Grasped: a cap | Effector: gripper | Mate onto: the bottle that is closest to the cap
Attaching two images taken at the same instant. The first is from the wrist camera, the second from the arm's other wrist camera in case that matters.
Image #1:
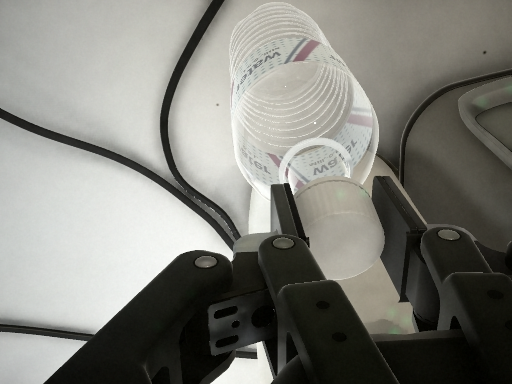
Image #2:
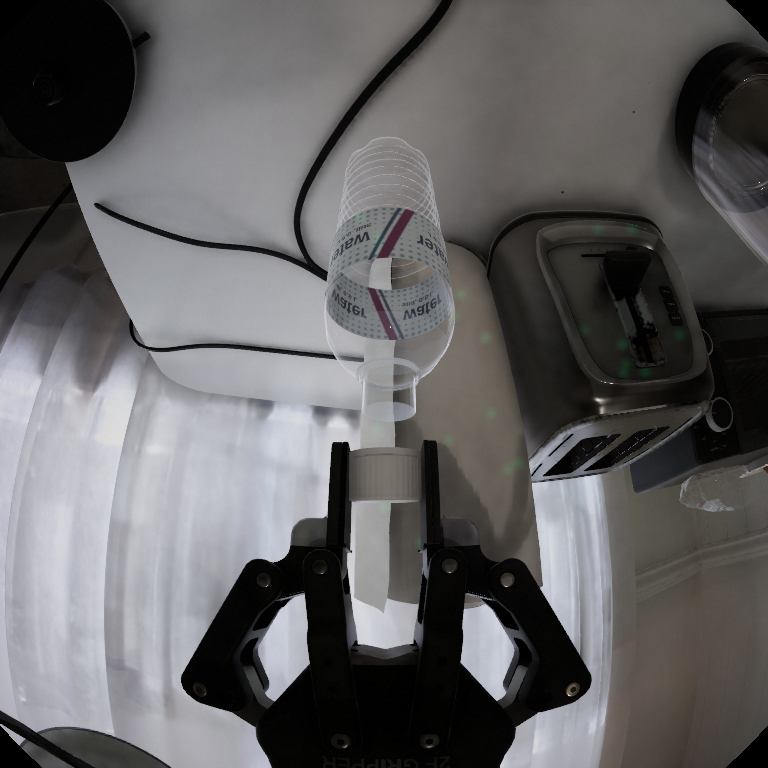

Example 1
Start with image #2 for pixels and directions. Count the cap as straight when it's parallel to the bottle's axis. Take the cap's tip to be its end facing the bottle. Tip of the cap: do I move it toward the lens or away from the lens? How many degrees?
Away from the lens, 5°
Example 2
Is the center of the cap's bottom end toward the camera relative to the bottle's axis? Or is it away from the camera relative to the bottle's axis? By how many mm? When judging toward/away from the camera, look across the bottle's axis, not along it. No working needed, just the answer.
Toward, 5 mm
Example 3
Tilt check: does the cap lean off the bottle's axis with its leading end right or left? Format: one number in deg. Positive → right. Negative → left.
-1
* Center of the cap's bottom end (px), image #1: (329,211)
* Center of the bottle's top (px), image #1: (323,195)
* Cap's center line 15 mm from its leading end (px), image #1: (338,241)
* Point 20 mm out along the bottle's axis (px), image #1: (333,226)
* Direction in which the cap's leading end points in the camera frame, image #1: [-0.07, -0.58, 0.81]
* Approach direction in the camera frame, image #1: [-0.06, -0.50, 0.86]
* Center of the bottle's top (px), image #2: (388,412)
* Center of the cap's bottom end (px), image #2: (384,454)
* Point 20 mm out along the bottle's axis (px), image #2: (388,459)
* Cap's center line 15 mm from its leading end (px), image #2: (385,493)
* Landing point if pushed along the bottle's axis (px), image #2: (384,407)
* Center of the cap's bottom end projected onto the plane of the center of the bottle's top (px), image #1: (319,182)
